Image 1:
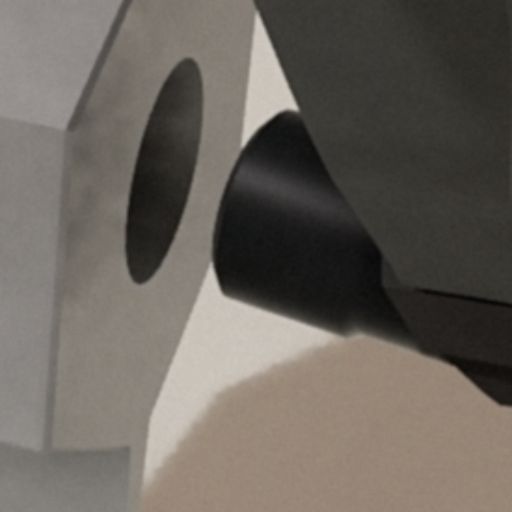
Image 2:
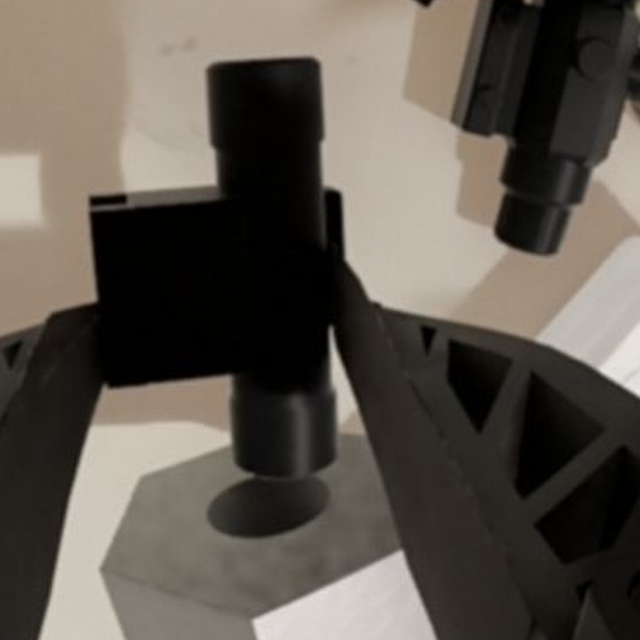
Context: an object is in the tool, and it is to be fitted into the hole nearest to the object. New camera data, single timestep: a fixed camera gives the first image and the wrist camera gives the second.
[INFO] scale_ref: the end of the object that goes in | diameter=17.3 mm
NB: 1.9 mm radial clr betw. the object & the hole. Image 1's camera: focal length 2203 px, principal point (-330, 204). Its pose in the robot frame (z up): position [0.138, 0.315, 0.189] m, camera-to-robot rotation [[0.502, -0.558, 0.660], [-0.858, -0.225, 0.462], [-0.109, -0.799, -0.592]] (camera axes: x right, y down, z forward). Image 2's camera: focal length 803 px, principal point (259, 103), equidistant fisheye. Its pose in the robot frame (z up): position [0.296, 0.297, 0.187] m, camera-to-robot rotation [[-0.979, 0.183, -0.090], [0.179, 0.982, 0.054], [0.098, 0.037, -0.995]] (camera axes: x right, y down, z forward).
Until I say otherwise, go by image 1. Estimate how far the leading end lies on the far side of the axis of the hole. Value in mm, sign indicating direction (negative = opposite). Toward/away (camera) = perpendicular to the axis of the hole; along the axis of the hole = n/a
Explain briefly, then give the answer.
Image 1: leading end at (250, 201), hole at (165, 171)
Image 2: leading end at (286, 458), hole at (268, 503)
Let g be the gap along the axis, d the offset away from image 1's camera, and s the offset downward in image 1
s ≈ 1.0 mm
In image 1 it looks 7.6 mm out along the axis: 0.97 g + 0.25 d = 7.6
In image 2 it looks 4.5 mm across the axis (right is positive): -0.79 d + 0.62 s = 4.5
Solving: g = 9.1 mm, d = -4.9 mm
=> -4.9
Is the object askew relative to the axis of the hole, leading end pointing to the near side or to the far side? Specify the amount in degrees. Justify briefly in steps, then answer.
If it were straight, the object would be seen about 78° from end-on
It's seen about 72° from end-on
Its tail end leans 78 - 72 = 6° to the near side, so its leading end points to the far side
=> far side, 6°
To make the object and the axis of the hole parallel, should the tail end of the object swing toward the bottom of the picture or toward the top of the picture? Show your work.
Leading end at (250, 201)
10 mm back along its center line: (360, 235)
If it were straight, that would be at (365, 226)
The difference has a component of 10.1 px toward the bottom of the picture
At about 11.76 px/mm, that's 10.1 / 11.76 = 0.9 mm
Its tail end leans asin(0.9 / 10) = 5° that way, so its leading end points toward the top of the picture
=> up
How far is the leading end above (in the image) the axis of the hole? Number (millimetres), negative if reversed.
-1.0
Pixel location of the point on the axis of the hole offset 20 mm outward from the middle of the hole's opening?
(387, 219)
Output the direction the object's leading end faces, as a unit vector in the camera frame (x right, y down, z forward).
[-0.79, -0.29, 0.54]
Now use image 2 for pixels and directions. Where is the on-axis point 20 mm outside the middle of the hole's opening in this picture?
(244, 401)
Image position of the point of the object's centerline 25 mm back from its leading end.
(277, 314)
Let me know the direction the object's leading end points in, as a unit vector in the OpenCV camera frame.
[0.06, 1.00, 0.04]
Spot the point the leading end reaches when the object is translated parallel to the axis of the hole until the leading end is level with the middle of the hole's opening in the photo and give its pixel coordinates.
(296, 504)
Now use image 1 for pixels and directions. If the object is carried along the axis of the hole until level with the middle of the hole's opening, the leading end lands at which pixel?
(149, 179)
